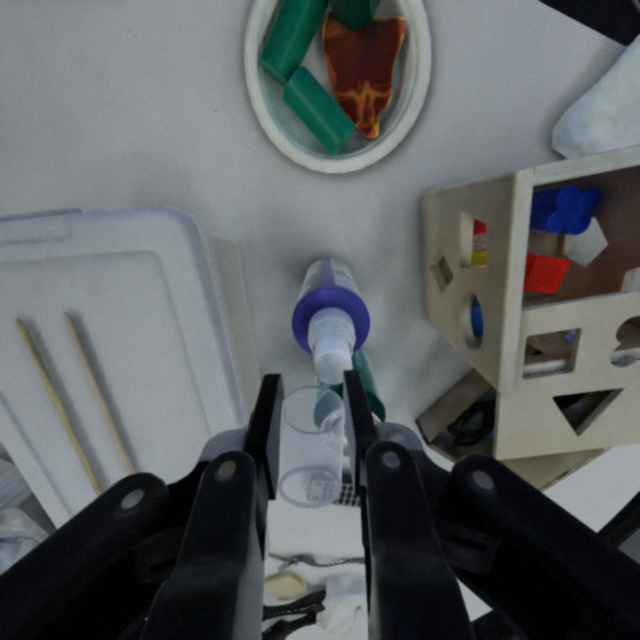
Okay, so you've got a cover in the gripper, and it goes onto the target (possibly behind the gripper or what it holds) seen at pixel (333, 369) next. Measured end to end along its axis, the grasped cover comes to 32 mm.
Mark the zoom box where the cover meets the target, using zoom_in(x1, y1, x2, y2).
zoom_in(200, 300, 420, 520)
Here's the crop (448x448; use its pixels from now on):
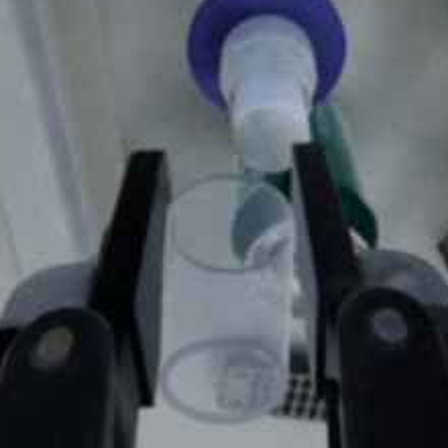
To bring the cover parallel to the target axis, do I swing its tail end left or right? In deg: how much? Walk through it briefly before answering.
Leading end at (230, 224)
30 mm back along its center line: (224, 376)
If it were straight, that would be at (221, 366)
The difference has a component of 2.5 px right
At about 6.85 px/mm, that's 2.5 / 6.85 = 0.4 mm
Its tail end leans asin(0.4 / 30) = 1° that way, so its leading end points left
Final answer: left, 1°
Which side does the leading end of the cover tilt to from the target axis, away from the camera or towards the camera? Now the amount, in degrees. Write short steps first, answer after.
If it were straight, the cover would be seen about 40° from end-on
It's seen about 45° from end-on
Its tail end leans 45 - 40 = 5° away from the camera, so its leading end points towards the camera
Final answer: towards, 5°
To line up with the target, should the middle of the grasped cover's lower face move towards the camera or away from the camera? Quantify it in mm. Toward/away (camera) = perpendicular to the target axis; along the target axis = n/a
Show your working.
Leading end at (230, 224), target at (271, 141)
Gap along the axis ≈ 17.4 mm
Pushed straight on, it lands at (233, 172)
Its miss has a component of 31.3 px away from the camera
Scale that way ≈ 3.78 px/mm
Offset = 31.3 / 3.78 = 8.3 mm
Final answer: towards, 8.3 mm
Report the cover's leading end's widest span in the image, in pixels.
131 px
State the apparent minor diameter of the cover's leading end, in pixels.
98 px
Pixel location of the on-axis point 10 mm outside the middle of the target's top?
(272, 167)
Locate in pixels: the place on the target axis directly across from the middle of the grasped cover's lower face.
(274, 190)
